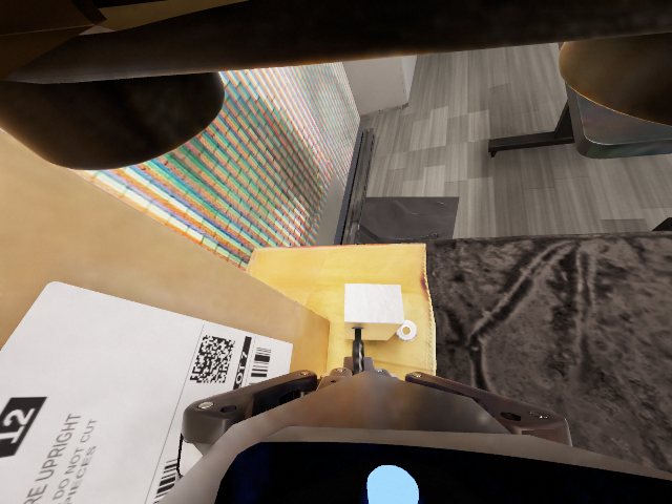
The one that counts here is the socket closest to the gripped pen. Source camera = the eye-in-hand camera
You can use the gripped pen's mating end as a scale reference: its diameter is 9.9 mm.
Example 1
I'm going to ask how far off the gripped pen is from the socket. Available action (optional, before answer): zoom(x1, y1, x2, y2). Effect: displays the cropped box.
zoom(300, 280, 410, 390)
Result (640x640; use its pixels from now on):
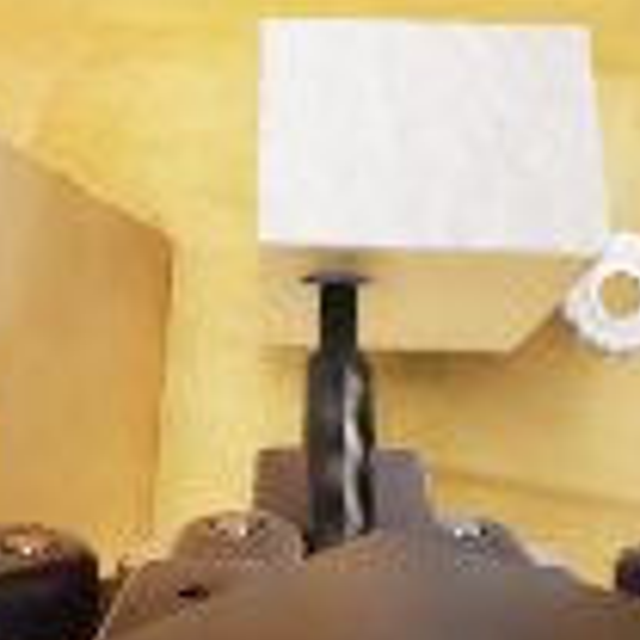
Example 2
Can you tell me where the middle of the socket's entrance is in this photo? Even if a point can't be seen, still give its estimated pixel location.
(337, 280)
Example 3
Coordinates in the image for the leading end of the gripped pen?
(337, 294)
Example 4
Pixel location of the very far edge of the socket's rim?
(337, 287)
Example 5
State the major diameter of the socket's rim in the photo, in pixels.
72 px
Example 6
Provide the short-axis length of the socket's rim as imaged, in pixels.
15 px
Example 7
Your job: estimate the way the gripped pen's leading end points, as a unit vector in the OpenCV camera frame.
[0.07, -0.54, 0.84]
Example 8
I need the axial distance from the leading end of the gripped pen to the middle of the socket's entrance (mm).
2.0 mm
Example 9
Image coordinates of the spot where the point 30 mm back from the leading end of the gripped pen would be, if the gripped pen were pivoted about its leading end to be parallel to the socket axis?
(339, 520)
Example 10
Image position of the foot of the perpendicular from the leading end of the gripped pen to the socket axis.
(337, 294)
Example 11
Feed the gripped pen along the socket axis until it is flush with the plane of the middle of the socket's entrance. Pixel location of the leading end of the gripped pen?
(337, 280)
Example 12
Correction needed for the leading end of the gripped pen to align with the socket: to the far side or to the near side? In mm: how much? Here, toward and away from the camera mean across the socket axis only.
Unclear from this view: probably between 3.0 mm to the near side and 15.0 mm to the far side. A closer look or another angle would help.
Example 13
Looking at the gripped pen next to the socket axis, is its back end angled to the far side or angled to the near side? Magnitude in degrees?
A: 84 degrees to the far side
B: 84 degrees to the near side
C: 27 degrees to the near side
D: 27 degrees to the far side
C
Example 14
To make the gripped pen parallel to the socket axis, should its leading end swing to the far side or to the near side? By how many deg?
near side, 27 degrees
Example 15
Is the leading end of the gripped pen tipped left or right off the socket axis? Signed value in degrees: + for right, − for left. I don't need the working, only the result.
0
